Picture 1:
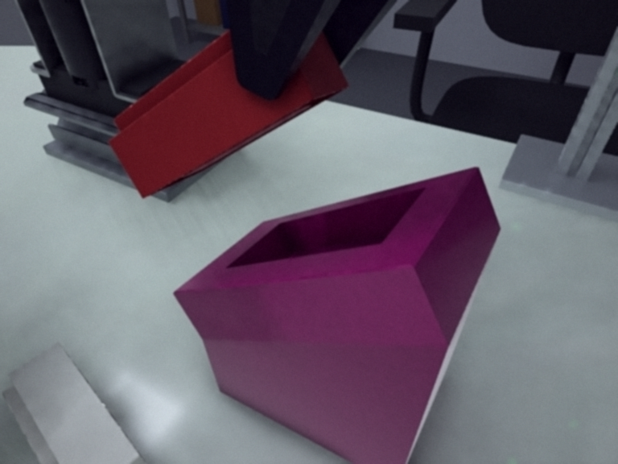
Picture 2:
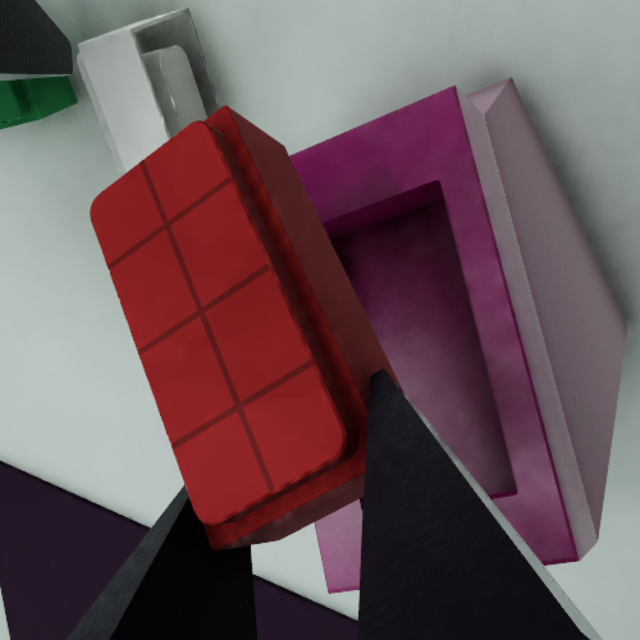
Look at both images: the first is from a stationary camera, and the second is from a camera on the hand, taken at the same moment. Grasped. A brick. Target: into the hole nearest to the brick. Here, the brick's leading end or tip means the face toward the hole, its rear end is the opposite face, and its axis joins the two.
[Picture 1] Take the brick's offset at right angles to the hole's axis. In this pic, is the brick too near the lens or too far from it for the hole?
Too near
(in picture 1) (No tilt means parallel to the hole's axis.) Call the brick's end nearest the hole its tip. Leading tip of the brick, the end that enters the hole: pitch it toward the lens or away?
Away
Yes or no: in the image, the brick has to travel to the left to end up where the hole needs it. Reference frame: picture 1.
No
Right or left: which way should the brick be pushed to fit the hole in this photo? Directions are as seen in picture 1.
It should be pushed to the right.
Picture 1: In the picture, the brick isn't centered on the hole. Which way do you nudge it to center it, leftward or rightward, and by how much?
Rightward, 8.2 mm
